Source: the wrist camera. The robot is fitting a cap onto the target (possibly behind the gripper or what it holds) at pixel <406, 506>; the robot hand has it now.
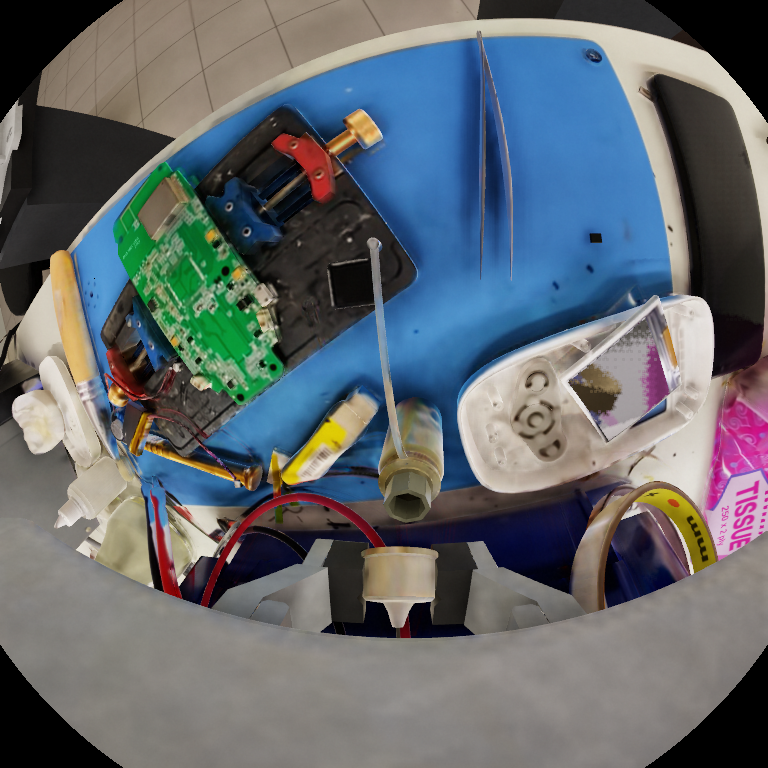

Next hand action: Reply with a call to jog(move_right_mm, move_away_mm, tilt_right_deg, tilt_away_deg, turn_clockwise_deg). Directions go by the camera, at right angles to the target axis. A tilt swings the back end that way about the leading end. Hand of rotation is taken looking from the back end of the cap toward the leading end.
jog(0.3, -1.9, -6, -26, 0)
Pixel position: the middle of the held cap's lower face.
(399, 554)
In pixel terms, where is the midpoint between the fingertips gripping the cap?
(399, 561)
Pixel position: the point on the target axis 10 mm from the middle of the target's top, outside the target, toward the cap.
(403, 531)
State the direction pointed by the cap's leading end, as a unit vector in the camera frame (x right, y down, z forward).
[0.04, -0.75, 0.67]
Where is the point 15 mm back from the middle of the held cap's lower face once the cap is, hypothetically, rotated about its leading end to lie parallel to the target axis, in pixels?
(392, 603)
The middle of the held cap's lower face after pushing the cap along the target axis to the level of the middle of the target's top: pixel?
(405, 511)
